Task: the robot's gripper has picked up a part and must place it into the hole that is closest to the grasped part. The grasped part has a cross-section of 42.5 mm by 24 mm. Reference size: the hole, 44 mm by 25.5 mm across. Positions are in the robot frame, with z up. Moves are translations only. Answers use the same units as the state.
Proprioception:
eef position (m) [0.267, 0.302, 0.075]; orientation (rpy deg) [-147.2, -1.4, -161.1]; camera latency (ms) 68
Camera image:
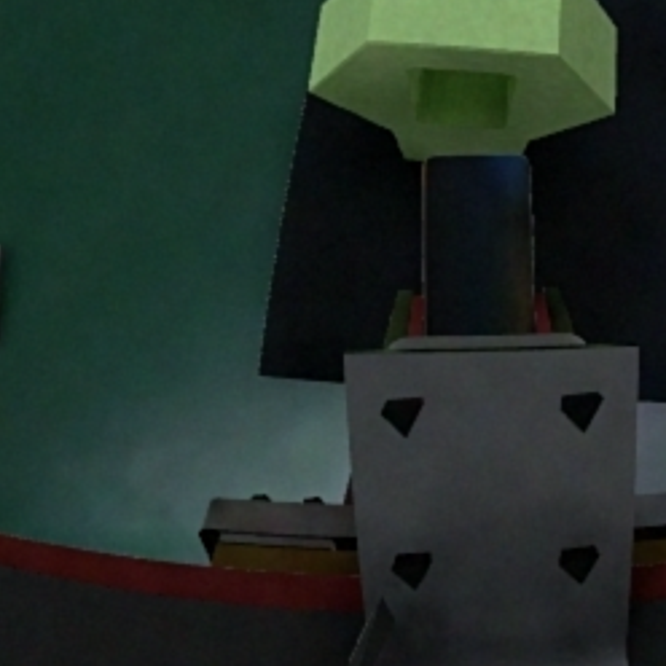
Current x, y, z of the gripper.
[0.267, 0.302, 0.075]
